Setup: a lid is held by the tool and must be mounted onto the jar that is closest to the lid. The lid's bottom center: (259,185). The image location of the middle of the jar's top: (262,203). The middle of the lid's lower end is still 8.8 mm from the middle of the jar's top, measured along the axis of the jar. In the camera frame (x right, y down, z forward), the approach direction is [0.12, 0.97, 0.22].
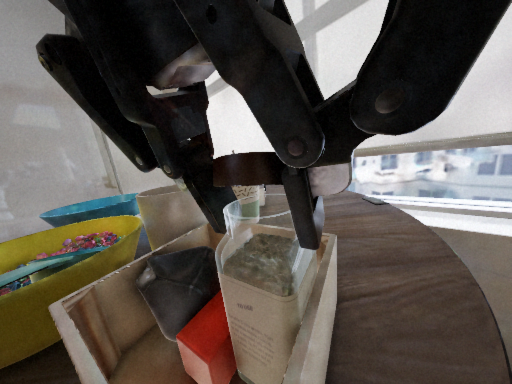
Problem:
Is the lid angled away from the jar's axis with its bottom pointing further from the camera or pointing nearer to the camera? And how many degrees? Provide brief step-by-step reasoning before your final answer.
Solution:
If it were straight, the lid would be seen about 80° from end-on
It's seen about 90° from end-on
Its top leans 90 - 80 = 10° further from the camera, so its bottom points nearer to the camera
So: Nearer, 10 degrees
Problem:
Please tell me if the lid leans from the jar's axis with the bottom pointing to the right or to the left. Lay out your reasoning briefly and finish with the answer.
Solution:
Bottom at (259,185)
10 mm back along its center line: (258,165)
If it were straight, that would be at (256,165)
The difference has a component of 1.9 px to the right
At about 2.03 px/mm, that's 1.9 / 2.03 = 0.9 mm
Its top leans asin(0.9 / 10) = 5° that way, so its bottom points to the left
So: Left
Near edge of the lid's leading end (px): (259,184)
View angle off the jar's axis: 73 degrees
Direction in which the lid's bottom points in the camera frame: [0.02, 1.00, 0.03]
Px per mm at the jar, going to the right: 2.0
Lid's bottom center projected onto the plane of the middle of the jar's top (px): (261,202)
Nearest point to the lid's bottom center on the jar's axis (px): (260,186)
